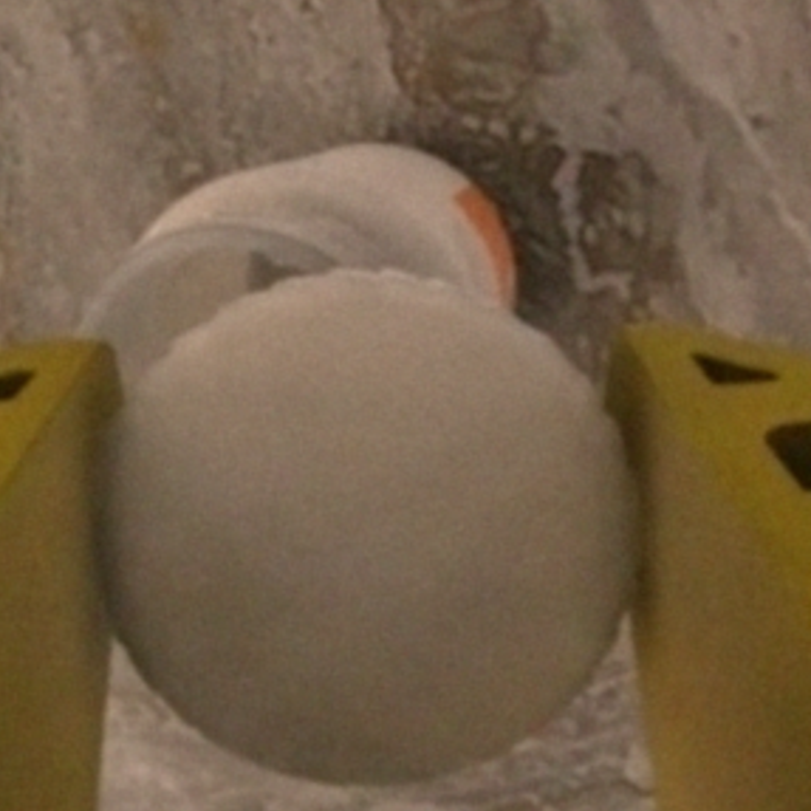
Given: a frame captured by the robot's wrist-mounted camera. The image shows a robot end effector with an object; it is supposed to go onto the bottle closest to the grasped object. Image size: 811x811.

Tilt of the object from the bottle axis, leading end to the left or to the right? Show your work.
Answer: Leading end at (365, 505)
10 mm back along its center line: (365, 531)
If it were straight, that would be at (341, 548)
The difference has a component of 23.3 px to the right
At about 12.87 px/mm, that's 23.3 / 12.87 = 1.8 mm
Its tail end leans asin(1.8 / 10) = 10° that way, so its leading end points to the left
Answer: left
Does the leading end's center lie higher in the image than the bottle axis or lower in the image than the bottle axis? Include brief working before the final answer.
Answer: Leading end at (365, 505), bottle at (234, 403)
Gap along the axis ≈ 12.1 mm
Pushed straight on, it lands at (390, 463)
Its miss has a component of 50.1 px toward the bottom of the picture
Scale that way ≈ 9.81 px/mm
Offset = 50.1 / 9.81 = 5.1 mm
Answer: lower
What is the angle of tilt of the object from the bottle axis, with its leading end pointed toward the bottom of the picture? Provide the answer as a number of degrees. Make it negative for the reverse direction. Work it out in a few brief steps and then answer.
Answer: Leading end at (365, 505)
10 mm back along its center line: (365, 531)
If it were straight, that would be at (341, 548)
The difference has a component of 17.3 px toward the top of the picture
At about 11.61 px/mm, that's 17.3 / 11.61 = 1.5 mm
Its tail end leans asin(1.5 / 10) = 9° that way, so its leading end points toward the bottom of the picture
Answer: 9
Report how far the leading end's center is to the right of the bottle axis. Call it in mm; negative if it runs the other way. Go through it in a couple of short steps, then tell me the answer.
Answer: Leading end at (365, 505), bottle at (234, 403)
Gap along the axis ≈ 12.1 mm
Pushed straight on, it lands at (390, 463)
Its miss has a component of 155.4 px to the right
Scale that way ≈ 10.31 px/mm
Offset = 155.4 / 10.31 = 15.1 mm
Answer: 15.1
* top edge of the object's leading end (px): (364, 268)
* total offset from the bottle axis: 15.9 mm
